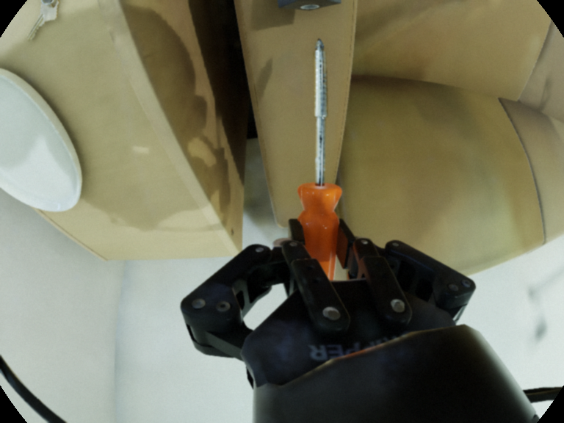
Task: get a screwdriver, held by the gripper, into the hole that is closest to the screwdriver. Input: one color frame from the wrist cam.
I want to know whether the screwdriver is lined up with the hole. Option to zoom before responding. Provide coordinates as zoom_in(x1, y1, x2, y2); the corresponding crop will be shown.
zoom_in(240, 0, 360, 120)
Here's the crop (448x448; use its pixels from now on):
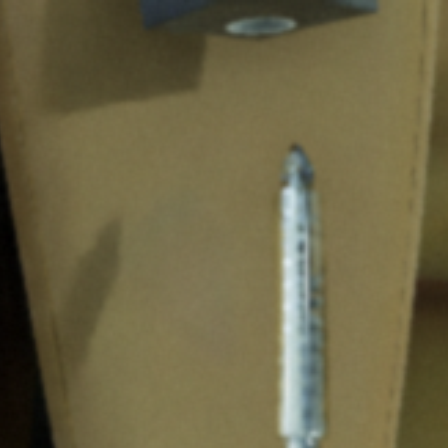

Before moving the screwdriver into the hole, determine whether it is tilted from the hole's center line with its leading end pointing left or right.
Right

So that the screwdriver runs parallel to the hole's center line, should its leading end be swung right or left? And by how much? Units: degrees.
Left, 3°

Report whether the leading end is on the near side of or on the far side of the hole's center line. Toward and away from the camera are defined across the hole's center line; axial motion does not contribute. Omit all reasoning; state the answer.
Near side

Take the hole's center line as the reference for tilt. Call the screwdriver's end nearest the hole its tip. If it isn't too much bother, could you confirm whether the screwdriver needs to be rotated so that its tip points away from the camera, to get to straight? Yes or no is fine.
No

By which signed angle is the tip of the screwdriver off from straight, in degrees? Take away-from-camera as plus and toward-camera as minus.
+20°
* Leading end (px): [295, 144]
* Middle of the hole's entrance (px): [261, 26]
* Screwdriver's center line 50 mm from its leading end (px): [301, 396]
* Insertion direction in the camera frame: [-0.11, -0.80, -0.60]
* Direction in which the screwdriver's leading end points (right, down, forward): [-0.01, -0.96, -0.29]
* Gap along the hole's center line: 26.4 mm
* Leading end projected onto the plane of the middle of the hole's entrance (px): [280, 15]
